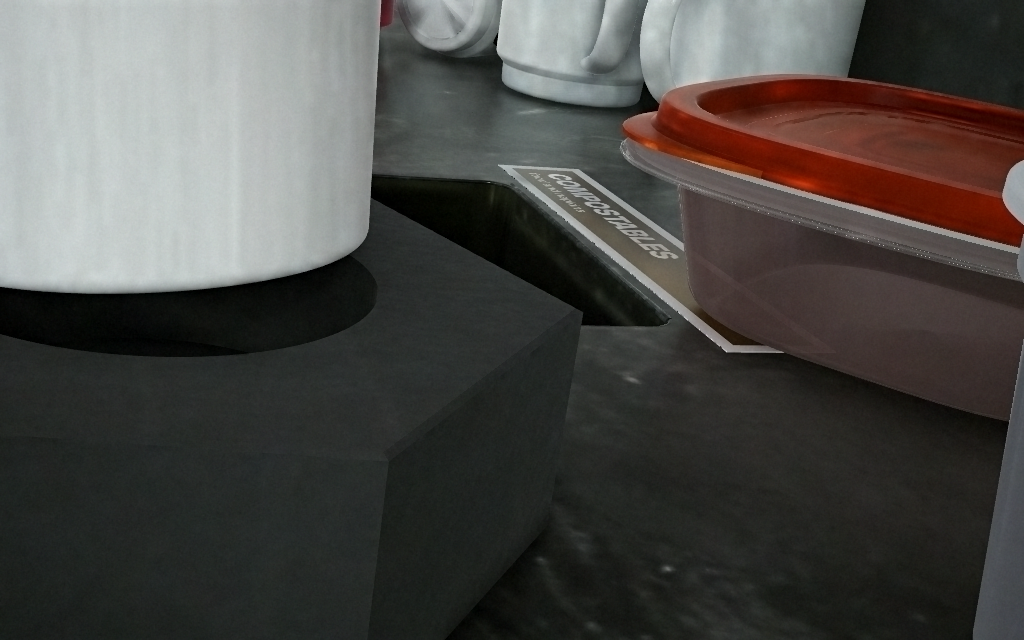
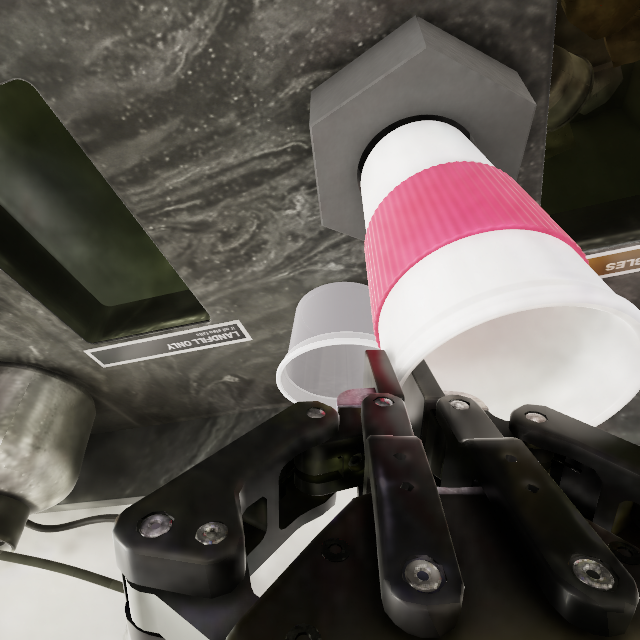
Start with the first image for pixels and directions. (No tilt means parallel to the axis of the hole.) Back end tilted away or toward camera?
away
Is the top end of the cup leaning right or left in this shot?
Left.
